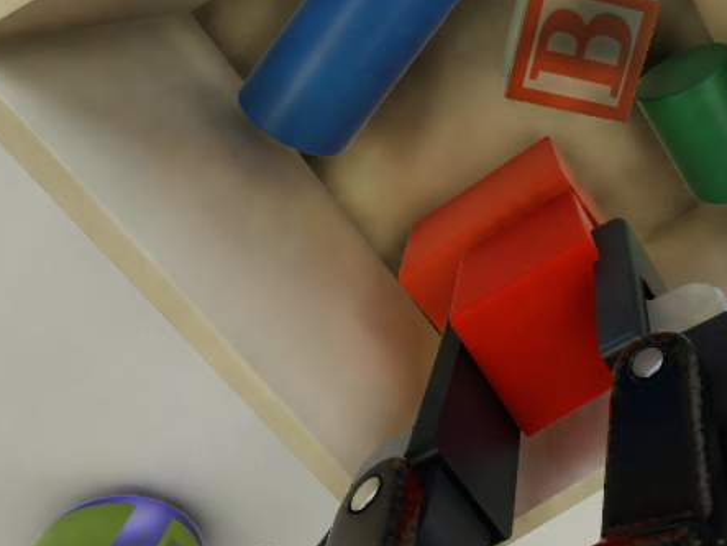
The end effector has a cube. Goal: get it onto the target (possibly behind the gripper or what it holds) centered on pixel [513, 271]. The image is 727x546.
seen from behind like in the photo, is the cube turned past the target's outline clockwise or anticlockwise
clockwise
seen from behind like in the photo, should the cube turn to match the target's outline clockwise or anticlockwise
anticlockwise
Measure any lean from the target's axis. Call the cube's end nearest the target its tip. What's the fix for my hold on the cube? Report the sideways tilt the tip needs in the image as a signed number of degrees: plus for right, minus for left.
-2°
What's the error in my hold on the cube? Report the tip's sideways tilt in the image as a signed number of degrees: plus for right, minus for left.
2°
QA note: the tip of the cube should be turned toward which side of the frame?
Left
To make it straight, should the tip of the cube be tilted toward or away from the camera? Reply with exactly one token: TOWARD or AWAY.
TOWARD
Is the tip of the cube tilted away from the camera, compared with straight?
Yes
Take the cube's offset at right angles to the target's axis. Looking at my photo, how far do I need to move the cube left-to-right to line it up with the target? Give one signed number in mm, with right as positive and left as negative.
-7.9 mm
